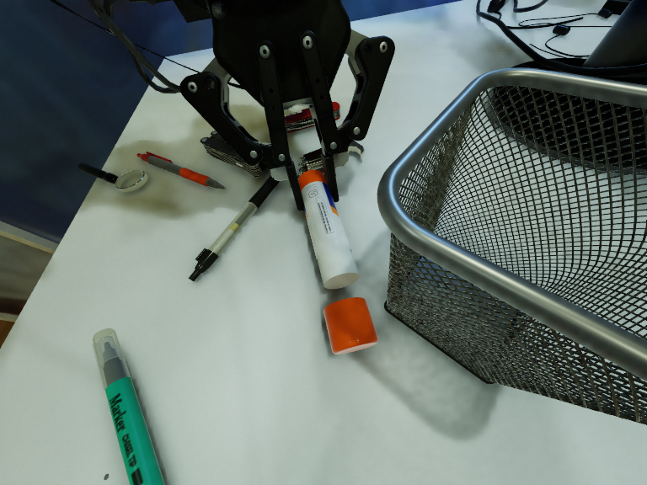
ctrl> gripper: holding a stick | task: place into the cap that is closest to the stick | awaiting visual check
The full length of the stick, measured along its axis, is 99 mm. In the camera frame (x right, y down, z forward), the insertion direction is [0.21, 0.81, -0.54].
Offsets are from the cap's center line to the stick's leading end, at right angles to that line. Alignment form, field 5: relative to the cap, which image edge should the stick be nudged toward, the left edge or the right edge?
Left edge
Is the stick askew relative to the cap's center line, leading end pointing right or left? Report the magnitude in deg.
Right, 1°
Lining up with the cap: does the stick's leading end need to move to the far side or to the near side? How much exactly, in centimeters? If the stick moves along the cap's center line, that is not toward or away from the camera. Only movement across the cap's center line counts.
Unclear from this view: probably between 0.10 cm to the near side and 0.90 cm to the far side. A closer look or another angle would help.
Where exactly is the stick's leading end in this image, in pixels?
(341, 281)
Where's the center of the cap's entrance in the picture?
(344, 305)
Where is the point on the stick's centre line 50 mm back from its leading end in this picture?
(324, 223)
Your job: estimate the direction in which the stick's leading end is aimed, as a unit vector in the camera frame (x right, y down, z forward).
[0.23, 0.82, -0.52]
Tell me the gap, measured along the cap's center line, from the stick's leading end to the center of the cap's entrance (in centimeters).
1.56 cm
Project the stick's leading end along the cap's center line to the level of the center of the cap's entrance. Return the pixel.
(348, 303)
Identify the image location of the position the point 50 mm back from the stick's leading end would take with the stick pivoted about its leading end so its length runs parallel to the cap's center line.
(325, 223)
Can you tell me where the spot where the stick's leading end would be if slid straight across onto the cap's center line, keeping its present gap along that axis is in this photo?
(338, 283)
